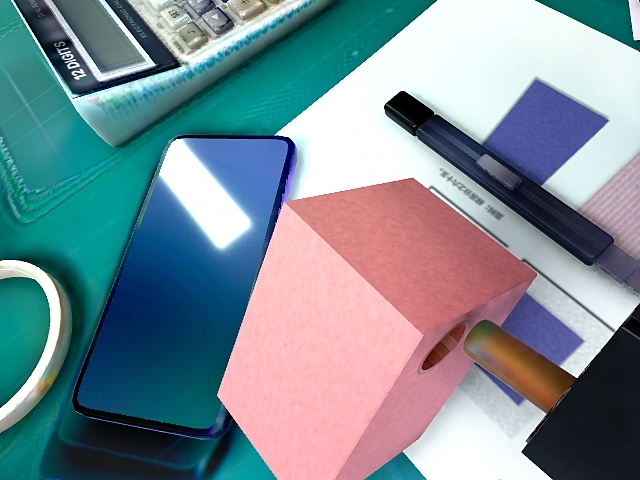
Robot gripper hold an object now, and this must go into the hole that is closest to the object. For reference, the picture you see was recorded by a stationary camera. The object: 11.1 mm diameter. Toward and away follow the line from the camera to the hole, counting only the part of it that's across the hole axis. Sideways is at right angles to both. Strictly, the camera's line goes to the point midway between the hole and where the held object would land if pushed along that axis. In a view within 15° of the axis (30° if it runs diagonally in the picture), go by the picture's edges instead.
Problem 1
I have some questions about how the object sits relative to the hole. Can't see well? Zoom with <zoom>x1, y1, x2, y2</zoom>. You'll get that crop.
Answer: <zoom>340, 220, 570, 450</zoom>
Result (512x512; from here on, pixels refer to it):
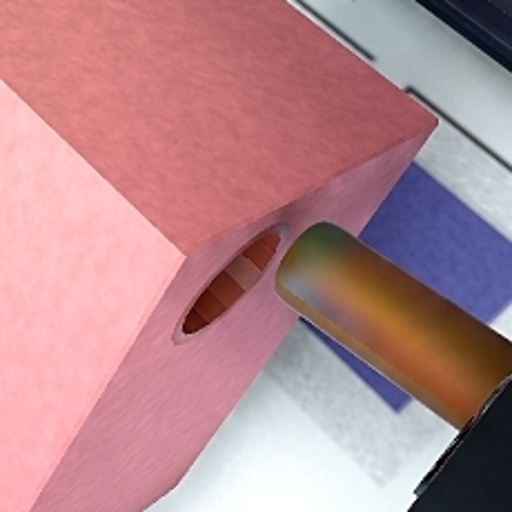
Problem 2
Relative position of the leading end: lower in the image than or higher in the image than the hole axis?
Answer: Higher
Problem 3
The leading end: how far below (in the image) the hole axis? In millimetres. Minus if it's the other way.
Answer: -8
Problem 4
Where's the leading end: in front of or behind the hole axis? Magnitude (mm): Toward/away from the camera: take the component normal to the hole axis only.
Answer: 0 mm
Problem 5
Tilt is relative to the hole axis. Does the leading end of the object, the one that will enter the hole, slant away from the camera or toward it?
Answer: away
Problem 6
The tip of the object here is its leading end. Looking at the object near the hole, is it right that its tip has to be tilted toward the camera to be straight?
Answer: Yes
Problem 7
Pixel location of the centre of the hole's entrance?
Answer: (231, 284)
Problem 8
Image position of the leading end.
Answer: (296, 254)
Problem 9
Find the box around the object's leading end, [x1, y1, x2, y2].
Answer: [267, 216, 325, 291]
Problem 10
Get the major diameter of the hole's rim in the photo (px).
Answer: 139 px
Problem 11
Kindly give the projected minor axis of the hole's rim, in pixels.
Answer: 32 px
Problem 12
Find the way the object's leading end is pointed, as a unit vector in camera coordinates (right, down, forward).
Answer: [-0.67, -0.48, 0.57]
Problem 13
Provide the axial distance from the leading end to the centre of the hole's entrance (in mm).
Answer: 3 mm
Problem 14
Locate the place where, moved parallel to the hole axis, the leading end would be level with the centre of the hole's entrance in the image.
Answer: (277, 236)
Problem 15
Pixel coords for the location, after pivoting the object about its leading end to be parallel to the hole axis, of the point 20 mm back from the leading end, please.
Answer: (434, 378)
